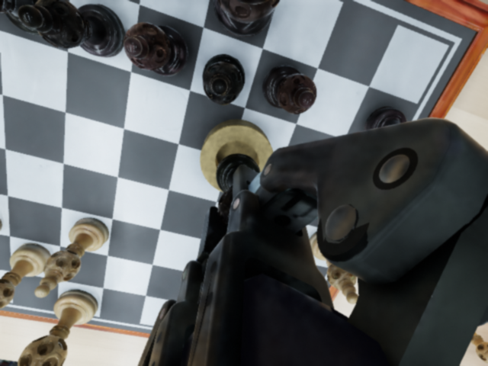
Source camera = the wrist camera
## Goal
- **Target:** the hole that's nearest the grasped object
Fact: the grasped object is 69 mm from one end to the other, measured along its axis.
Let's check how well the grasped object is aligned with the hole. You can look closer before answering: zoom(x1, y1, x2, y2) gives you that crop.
zoom(180, 130, 280, 230)
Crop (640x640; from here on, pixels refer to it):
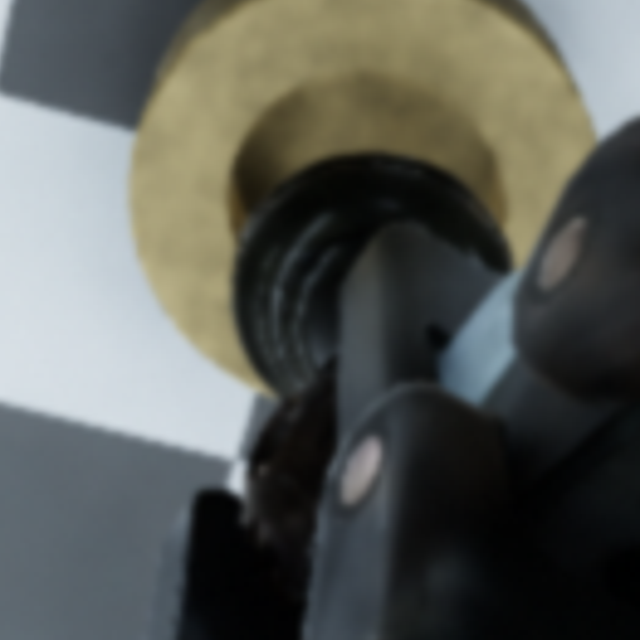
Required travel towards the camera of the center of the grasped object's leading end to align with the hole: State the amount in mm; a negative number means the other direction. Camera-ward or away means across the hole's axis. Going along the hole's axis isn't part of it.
2.6
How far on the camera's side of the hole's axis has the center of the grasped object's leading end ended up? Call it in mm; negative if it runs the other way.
-2.6
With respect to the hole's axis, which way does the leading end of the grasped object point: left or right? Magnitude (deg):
right, 1°
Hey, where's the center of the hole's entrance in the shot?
(367, 206)
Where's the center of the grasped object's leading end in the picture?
(375, 280)
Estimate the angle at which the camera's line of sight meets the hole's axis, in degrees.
20°
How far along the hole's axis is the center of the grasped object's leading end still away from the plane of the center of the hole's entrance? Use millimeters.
15.1 mm
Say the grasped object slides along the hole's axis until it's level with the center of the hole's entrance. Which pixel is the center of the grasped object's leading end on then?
(372, 228)
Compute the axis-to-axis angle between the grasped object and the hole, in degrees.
1°
